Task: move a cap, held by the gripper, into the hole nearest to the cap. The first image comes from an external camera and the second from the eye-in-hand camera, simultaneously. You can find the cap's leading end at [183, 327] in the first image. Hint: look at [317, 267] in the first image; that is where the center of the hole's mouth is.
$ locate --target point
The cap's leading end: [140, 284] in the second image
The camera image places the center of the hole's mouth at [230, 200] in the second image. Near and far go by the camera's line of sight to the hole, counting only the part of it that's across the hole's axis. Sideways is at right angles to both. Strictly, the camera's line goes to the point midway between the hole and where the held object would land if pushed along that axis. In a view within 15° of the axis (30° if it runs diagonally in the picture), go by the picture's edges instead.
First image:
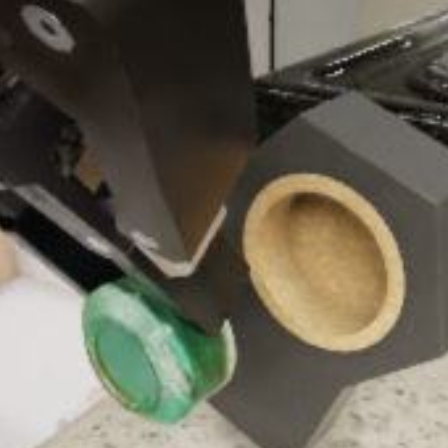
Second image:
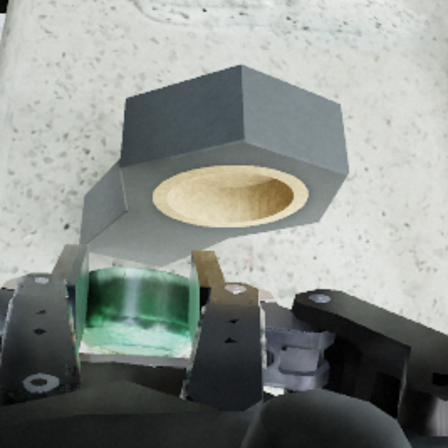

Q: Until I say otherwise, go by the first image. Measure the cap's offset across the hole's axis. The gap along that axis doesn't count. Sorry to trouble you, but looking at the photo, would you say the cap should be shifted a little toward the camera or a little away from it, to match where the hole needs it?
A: toward

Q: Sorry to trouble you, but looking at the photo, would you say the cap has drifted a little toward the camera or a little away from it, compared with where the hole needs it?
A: away
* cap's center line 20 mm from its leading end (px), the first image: [129, 361]
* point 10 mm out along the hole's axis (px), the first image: [296, 282]
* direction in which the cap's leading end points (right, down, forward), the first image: [0.63, -0.45, 0.64]
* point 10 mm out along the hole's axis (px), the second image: [230, 228]
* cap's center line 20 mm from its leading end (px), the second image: [135, 343]
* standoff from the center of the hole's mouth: 26.6 mm
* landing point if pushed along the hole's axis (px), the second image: [144, 209]
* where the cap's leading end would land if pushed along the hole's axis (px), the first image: [242, 287]
